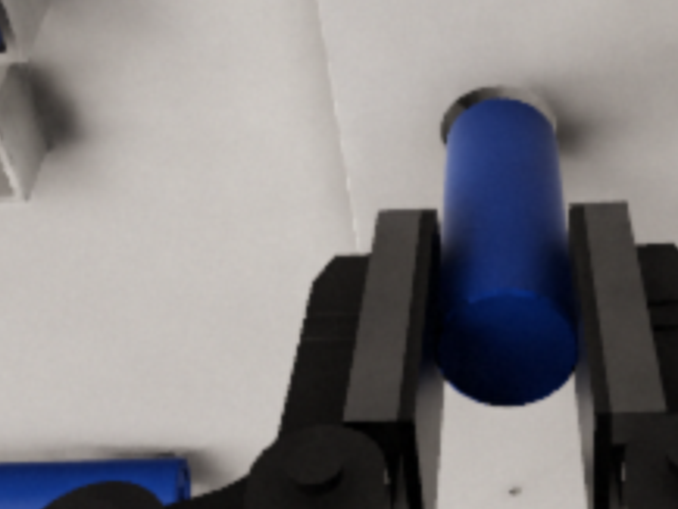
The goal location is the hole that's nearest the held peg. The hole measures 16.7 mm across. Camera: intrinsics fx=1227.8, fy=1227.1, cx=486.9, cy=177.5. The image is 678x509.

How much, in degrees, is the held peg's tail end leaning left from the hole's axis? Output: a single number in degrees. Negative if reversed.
0.7
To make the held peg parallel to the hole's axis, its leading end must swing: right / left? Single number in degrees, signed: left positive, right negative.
0.7
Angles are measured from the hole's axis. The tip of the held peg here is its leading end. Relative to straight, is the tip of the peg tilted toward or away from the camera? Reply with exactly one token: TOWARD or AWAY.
AWAY
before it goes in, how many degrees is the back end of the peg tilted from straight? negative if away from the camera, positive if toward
+14.5°
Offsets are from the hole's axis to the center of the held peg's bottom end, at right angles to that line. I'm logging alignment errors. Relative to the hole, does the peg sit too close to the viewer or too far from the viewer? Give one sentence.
It sits too close to the viewer.
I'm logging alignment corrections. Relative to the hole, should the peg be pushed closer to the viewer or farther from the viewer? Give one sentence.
It should be pushed farther from the viewer.
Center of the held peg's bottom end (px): (501, 147)
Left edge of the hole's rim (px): (441, 133)
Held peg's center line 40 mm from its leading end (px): (506, 305)
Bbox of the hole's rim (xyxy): [441, 86, 555, 172]
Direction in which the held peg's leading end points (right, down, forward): [0.00, -0.48, 0.88]
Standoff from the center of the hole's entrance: 5 mm
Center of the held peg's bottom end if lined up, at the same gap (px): (499, 155)
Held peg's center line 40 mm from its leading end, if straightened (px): (513, 367)
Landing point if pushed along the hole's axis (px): (500, 123)
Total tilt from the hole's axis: 14.5 deg
